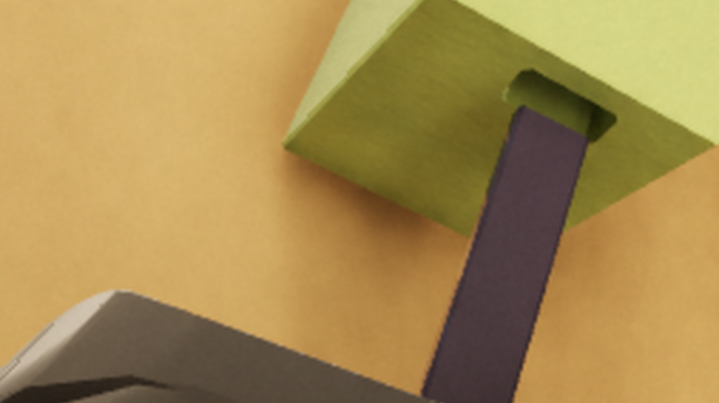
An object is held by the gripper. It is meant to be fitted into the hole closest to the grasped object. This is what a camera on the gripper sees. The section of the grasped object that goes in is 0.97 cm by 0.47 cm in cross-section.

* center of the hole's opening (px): [558, 107]
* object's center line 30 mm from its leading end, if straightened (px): [472, 385]
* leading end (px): [551, 124]
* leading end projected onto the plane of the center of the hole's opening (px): [560, 97]
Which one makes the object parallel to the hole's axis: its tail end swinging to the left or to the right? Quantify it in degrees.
right, 1°
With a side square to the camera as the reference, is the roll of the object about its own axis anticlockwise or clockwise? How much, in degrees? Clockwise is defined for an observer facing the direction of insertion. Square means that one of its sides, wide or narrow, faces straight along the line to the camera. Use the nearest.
clockwise, 18°
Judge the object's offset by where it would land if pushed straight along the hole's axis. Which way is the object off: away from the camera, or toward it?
toward
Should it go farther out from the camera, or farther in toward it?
Farther out from the camera, 2 mm.
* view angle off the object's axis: 63°
